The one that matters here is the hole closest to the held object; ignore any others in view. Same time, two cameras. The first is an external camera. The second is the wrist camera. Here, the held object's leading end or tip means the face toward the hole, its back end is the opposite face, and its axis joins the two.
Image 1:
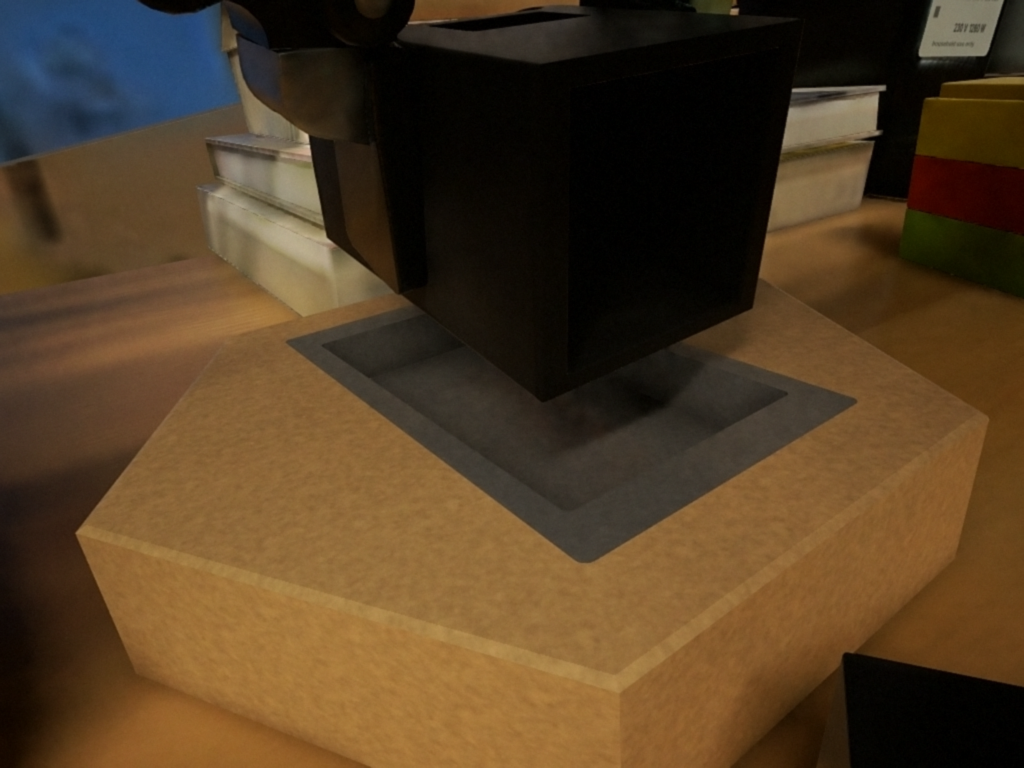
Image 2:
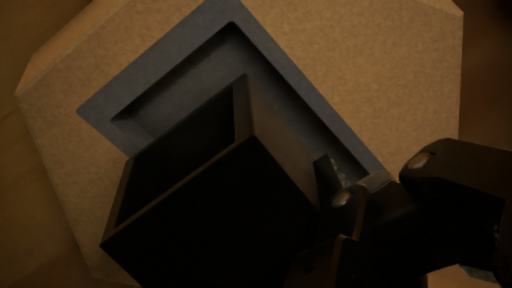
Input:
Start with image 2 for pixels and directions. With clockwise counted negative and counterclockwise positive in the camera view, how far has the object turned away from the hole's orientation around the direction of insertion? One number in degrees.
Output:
-2.7°
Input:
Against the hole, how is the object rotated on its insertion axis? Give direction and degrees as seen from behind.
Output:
Clockwise 2.7°
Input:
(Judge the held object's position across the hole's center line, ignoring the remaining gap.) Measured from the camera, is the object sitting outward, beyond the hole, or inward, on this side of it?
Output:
Outward
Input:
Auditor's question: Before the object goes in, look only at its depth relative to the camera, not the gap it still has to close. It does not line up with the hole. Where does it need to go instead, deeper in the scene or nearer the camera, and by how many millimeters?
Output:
Nearer the camera, 8.2 mm
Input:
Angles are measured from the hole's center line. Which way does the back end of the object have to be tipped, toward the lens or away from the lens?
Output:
Away from the lens
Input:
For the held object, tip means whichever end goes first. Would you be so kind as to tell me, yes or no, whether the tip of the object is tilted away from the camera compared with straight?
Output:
Yes
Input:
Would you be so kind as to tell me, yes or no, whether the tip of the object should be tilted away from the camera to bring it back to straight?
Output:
No
